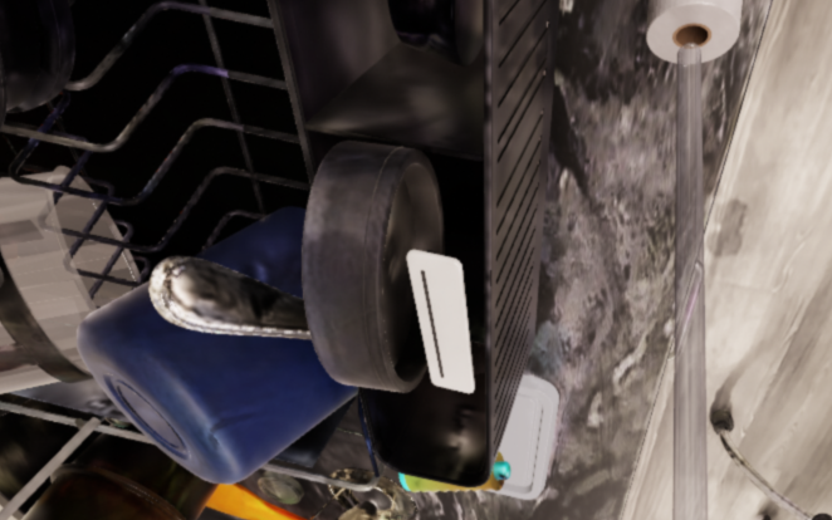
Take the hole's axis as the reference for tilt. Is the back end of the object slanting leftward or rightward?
It slants rightward.
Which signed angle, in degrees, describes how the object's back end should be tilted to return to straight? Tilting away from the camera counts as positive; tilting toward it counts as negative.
+27°
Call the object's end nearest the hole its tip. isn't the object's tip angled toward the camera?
no
